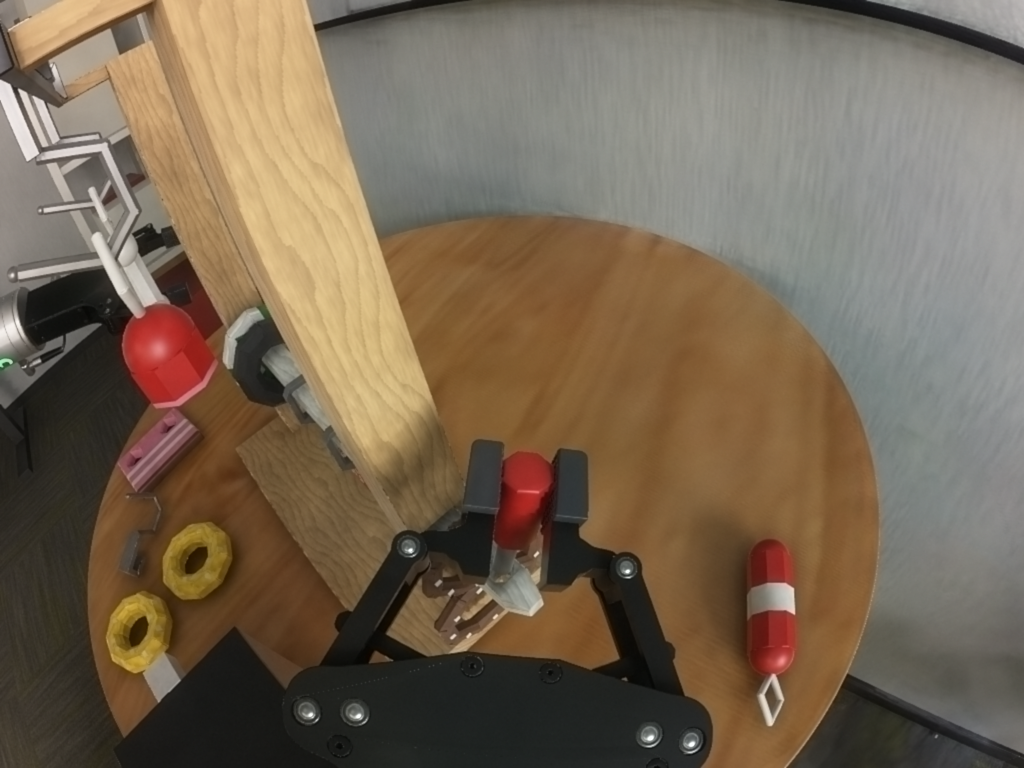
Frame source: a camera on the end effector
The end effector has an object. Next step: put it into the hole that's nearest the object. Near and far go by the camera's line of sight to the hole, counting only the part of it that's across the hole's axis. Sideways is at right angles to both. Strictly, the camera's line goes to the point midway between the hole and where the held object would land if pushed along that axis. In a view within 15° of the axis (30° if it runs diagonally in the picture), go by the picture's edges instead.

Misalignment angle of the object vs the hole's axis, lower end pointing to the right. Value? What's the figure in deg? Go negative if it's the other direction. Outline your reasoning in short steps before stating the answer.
Lower end at (500, 571)
50 mm back along its center line: (524, 484)
If it were straight, that would be at (467, 488)
The difference has a component of 54.6 px to the right
At about 4.04 px/mm, that's 54.6 / 4.04 = 13.5 mm
Its top leans asin(13.5 / 50) = 16° that way, so its lower end points to the left
Answer: -16
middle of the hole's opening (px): (499, 570)
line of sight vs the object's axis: 27°
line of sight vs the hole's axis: 27°
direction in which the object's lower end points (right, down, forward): [-0.14, 0.72, 0.68]
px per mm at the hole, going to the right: 3.0
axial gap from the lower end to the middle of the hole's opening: 1.3 mm
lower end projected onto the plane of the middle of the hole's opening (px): (501, 573)
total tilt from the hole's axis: 16°
